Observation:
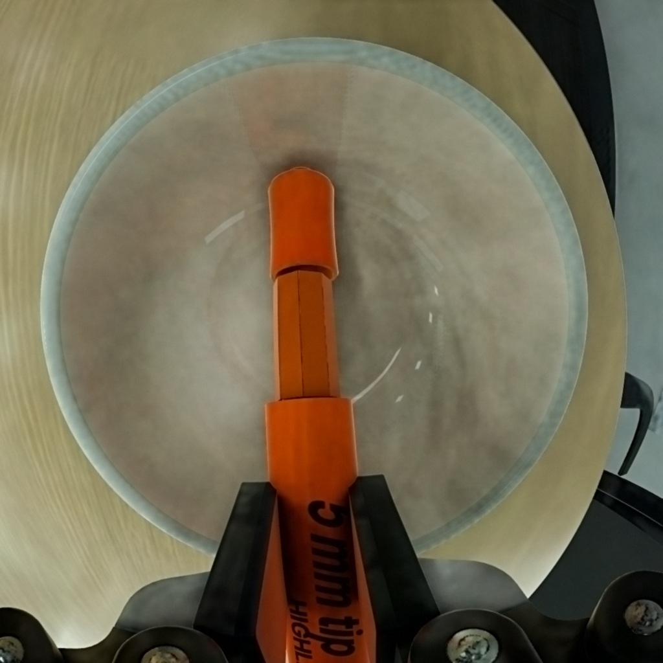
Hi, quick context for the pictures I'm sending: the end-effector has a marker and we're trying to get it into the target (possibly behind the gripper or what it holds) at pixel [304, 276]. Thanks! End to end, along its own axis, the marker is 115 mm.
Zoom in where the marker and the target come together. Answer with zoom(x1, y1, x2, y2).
zoom(170, 180, 470, 480)
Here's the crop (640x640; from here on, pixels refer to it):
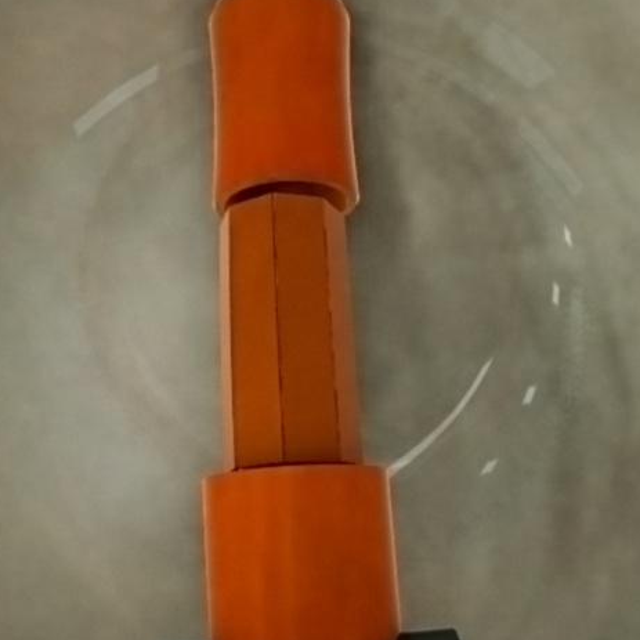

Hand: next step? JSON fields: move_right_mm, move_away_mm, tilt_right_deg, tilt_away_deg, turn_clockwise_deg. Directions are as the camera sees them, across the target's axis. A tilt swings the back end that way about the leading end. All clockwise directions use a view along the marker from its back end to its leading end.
{"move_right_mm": 0.6, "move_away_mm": 8.6, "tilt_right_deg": 0, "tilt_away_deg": 6, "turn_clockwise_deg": 0}
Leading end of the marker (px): [281, 222]
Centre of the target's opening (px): [286, 205]
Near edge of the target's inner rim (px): [285, 180]
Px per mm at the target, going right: 8.3
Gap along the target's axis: 5.3 mm
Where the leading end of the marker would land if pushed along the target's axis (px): [279, 176]
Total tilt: 5.9°
